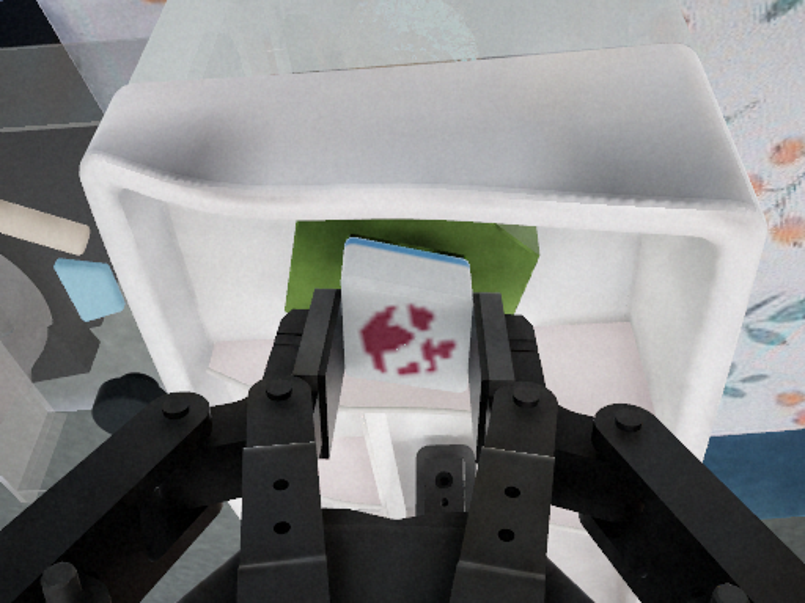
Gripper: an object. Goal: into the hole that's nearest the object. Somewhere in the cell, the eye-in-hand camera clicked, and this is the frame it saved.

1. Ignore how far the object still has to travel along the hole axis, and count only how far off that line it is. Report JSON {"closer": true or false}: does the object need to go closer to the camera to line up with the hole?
{"closer": false}

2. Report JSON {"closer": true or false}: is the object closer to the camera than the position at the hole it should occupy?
{"closer": true}

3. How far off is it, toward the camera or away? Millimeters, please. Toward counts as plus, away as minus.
+10.0 mm

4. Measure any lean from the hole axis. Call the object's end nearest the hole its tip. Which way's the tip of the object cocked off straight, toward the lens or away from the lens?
Away

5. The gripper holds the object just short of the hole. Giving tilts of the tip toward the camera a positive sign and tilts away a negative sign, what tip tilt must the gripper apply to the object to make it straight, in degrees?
+9°

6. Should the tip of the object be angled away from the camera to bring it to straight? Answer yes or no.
no
